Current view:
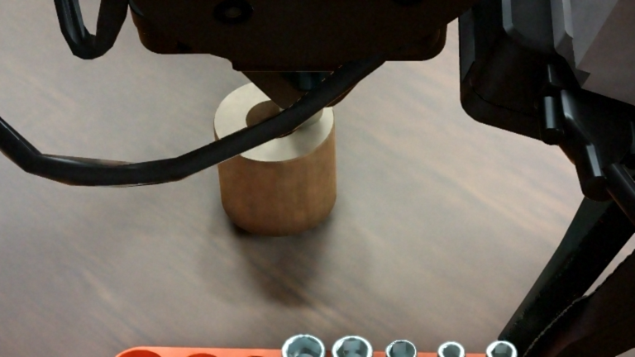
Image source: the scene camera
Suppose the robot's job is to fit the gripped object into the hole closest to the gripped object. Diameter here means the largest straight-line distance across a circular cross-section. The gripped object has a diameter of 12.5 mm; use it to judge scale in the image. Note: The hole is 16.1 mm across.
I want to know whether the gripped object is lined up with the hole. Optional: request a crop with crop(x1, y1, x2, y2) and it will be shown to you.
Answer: crop(230, 40, 400, 210)
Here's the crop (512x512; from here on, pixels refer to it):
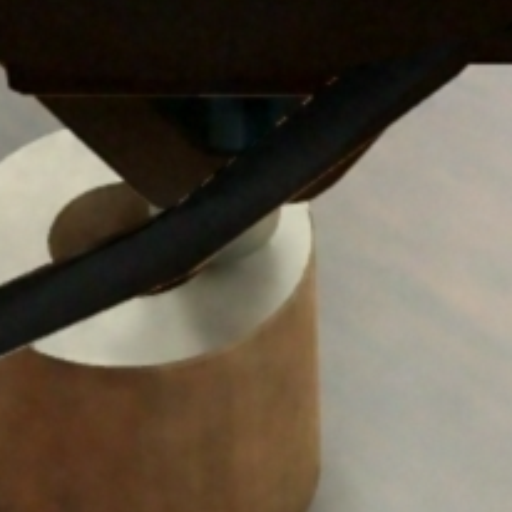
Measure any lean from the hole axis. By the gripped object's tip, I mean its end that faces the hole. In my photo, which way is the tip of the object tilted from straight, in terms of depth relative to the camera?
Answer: Away from the camera
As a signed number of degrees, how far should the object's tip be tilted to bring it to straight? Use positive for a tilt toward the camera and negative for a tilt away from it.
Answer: +14°
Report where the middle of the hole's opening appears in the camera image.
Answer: x=132, y=238
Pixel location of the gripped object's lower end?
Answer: x=214, y=210
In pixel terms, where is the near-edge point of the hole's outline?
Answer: x=135, y=298
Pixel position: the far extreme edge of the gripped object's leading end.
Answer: x=212, y=155
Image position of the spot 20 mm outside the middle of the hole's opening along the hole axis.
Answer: x=121, y=81
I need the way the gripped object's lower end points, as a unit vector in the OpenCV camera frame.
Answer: [-0.09, 0.51, 0.86]
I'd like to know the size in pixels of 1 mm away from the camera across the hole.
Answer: 7.3
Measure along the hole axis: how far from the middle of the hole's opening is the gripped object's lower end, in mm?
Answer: 3 mm
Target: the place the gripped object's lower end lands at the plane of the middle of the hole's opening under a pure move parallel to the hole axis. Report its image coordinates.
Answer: x=215, y=235
